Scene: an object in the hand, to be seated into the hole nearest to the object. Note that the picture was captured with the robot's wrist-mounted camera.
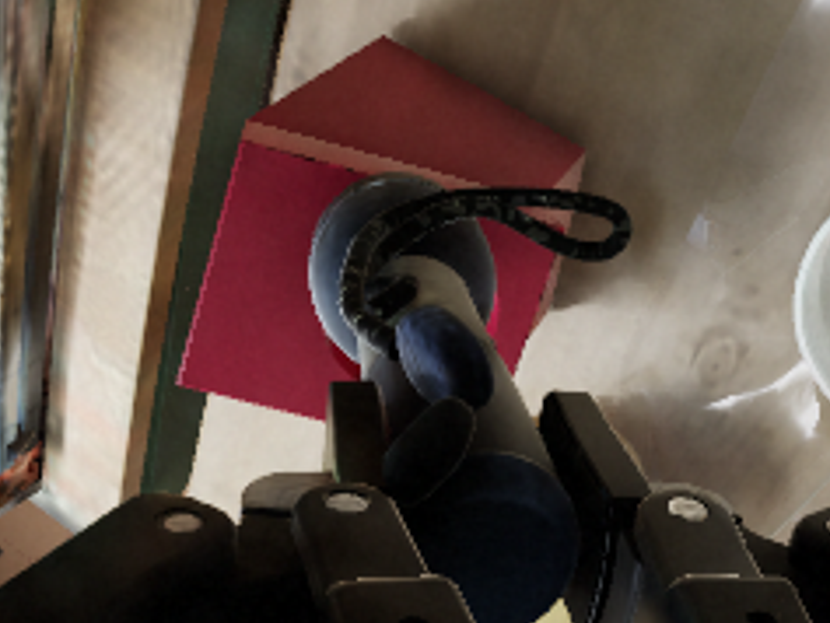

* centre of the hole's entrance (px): (410, 313)
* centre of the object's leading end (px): (395, 253)
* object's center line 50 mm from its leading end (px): (415, 316)
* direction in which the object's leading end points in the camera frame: [0.03, -0.23, 0.97]
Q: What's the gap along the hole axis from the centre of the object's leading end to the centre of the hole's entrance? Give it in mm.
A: Can't tell exactly at this size: probably 8 to 39 mm. A closer look would settle it.
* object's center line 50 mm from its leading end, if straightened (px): (415, 318)
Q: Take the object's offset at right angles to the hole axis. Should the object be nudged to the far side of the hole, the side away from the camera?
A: Yes
